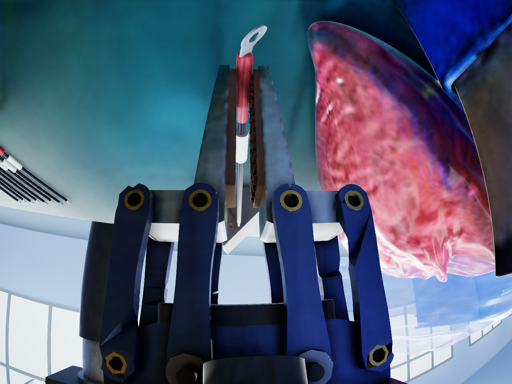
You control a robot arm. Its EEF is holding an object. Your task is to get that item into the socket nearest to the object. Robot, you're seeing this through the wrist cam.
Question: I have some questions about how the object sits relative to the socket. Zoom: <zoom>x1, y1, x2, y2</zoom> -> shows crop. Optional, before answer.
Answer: <zoom>190, 170, 290, 270</zoom>
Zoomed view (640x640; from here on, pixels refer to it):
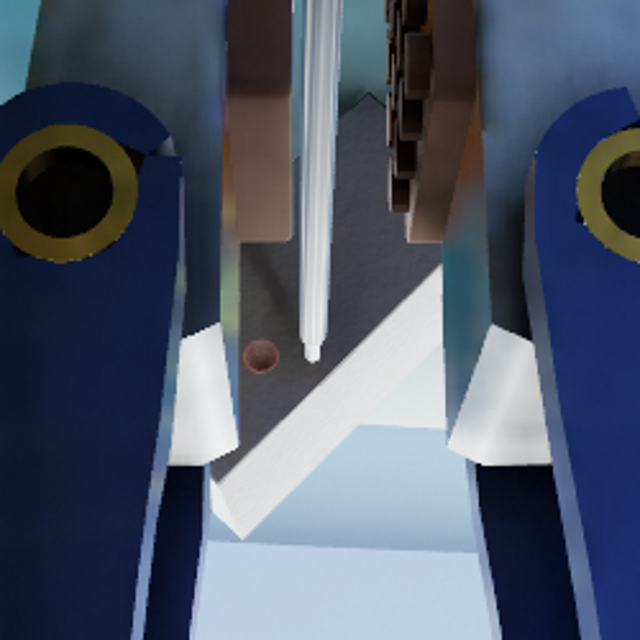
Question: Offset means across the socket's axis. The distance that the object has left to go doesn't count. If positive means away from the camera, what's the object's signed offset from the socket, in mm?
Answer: -2 mm
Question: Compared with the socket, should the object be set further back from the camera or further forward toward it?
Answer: Further back
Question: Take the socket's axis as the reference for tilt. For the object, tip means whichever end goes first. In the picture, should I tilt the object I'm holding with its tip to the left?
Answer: No
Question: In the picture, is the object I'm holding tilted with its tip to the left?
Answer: Yes
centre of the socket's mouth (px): (261, 356)
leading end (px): (312, 355)
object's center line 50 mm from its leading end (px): (315, 227)
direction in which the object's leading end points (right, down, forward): [-0.07, 0.45, 0.89]
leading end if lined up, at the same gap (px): (260, 352)
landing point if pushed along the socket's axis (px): (313, 358)
